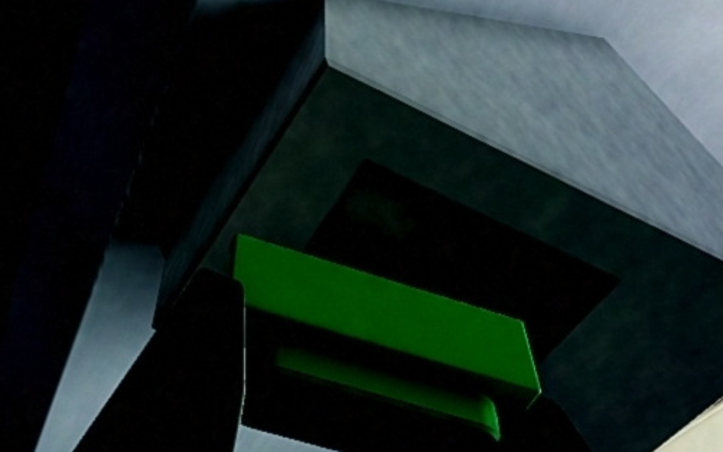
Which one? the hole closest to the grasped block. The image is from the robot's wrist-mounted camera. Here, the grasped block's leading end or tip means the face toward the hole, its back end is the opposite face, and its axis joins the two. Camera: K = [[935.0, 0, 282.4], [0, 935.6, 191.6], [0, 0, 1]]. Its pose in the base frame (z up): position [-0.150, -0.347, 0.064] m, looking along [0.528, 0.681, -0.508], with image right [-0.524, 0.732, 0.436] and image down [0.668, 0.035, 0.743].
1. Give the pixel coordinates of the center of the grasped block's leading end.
(358, 321)

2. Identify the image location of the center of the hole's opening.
(454, 275)

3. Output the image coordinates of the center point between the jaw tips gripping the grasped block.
(335, 362)

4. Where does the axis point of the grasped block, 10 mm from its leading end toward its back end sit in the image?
(360, 405)

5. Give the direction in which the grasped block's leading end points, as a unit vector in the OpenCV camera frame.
[0.05, -0.63, 0.78]

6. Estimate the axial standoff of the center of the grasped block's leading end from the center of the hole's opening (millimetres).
13.5 mm

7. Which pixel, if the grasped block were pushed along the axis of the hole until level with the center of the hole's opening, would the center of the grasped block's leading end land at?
(355, 230)

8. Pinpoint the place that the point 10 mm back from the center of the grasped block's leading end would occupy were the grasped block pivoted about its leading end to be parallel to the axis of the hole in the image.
(362, 403)

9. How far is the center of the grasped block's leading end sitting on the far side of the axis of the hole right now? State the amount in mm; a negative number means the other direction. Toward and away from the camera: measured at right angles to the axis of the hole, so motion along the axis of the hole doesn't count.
-7.8

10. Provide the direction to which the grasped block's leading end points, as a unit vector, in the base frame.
[-0.03, 0.54, -0.84]

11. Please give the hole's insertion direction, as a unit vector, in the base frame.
[0.00, 0.55, -0.84]

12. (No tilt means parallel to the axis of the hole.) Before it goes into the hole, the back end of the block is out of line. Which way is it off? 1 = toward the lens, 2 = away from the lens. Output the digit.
2

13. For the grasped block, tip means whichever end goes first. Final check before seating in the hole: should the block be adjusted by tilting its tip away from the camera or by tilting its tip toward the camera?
It should be adjusted by tilting its tip 2° away from the camera.

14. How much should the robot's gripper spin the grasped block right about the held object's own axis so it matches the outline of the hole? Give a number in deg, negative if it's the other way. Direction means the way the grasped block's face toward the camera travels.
8

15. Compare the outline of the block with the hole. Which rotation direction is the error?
Counterclockwise

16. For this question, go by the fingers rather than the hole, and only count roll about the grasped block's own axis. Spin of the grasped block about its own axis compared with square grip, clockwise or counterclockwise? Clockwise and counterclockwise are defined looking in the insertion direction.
Counterclockwise
